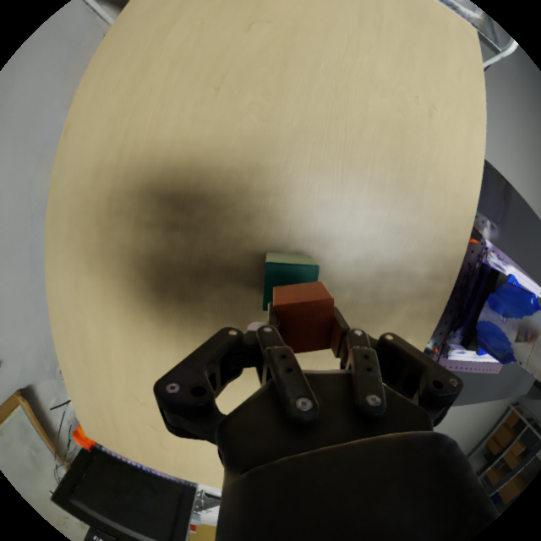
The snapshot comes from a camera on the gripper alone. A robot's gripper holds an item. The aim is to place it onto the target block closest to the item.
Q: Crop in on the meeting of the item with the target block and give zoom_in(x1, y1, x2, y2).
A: zoom_in(210, 230, 330, 350)
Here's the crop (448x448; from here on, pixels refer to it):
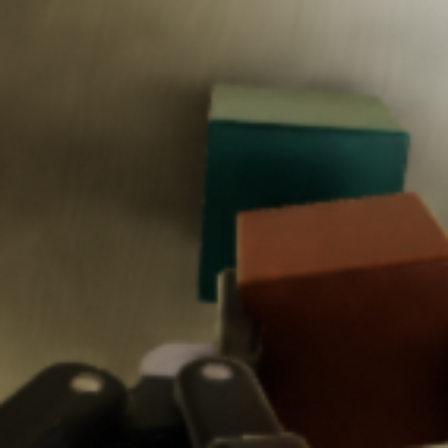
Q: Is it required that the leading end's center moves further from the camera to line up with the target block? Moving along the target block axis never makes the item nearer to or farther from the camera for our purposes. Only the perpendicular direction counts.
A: No
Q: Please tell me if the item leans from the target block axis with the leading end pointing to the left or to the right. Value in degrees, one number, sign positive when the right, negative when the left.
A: 0
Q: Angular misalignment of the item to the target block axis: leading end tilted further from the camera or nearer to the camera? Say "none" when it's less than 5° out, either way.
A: none
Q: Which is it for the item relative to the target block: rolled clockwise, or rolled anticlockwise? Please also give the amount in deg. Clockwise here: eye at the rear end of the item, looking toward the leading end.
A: Anticlockwise, 10°
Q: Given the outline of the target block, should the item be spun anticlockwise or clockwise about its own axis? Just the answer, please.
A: Clockwise
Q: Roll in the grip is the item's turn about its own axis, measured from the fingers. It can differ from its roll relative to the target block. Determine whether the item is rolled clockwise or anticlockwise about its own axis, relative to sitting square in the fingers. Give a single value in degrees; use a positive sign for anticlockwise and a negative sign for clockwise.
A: 11
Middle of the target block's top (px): (301, 221)
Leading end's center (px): (334, 284)
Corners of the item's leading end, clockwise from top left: (234, 210), (418, 189), (425, 352), (253, 373)
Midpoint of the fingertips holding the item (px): (345, 319)
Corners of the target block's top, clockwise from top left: (207, 118), (411, 132), (387, 314), (195, 304)
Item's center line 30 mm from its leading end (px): (352, 346)
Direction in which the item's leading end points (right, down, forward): [0.00, -0.24, 0.97]
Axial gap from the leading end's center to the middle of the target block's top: 32.9 mm
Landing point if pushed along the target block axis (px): (320, 233)
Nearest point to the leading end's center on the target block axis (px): (313, 270)
